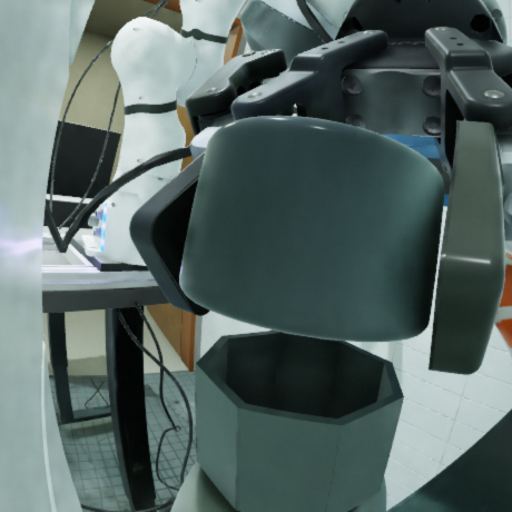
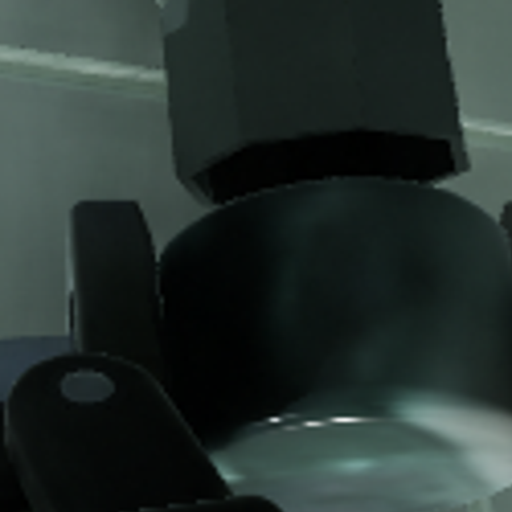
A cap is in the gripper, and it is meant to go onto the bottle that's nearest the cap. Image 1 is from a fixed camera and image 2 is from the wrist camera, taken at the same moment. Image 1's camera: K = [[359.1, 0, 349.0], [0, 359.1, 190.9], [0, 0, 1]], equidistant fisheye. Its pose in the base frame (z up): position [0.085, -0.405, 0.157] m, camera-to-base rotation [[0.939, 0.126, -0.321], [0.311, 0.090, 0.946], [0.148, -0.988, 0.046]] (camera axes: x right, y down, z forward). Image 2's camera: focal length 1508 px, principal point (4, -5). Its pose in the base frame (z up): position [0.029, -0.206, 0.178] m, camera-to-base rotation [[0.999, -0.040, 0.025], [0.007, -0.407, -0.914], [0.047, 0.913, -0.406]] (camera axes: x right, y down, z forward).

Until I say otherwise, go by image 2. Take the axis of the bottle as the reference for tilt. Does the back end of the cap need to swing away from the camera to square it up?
Yes

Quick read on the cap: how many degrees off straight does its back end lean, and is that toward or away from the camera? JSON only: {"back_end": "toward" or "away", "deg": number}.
{"back_end": "toward", "deg": 10}

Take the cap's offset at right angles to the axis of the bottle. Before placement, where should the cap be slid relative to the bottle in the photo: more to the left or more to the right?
It should be slid more to the right.

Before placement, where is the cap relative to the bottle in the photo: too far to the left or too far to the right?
It's too far to the left.

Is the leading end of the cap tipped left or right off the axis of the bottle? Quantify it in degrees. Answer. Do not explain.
0°

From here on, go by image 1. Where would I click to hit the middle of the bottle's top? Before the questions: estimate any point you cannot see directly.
(303, 366)

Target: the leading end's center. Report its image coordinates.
(303, 316)

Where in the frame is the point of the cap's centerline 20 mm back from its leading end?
(325, 184)

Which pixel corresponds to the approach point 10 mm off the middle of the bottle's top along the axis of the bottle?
(311, 305)

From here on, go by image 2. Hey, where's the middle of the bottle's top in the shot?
(325, 173)

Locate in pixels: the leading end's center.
(326, 249)

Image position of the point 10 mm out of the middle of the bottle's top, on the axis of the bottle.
(338, 267)

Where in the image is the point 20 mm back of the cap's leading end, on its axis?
(351, 442)

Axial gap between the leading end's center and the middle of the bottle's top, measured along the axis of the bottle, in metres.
0.0080 m

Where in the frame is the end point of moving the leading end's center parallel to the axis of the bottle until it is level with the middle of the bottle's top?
(316, 174)

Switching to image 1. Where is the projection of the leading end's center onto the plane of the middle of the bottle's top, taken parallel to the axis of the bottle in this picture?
(297, 365)

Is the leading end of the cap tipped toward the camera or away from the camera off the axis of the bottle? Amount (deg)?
toward, 10°

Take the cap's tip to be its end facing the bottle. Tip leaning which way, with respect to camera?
Toward the camera.
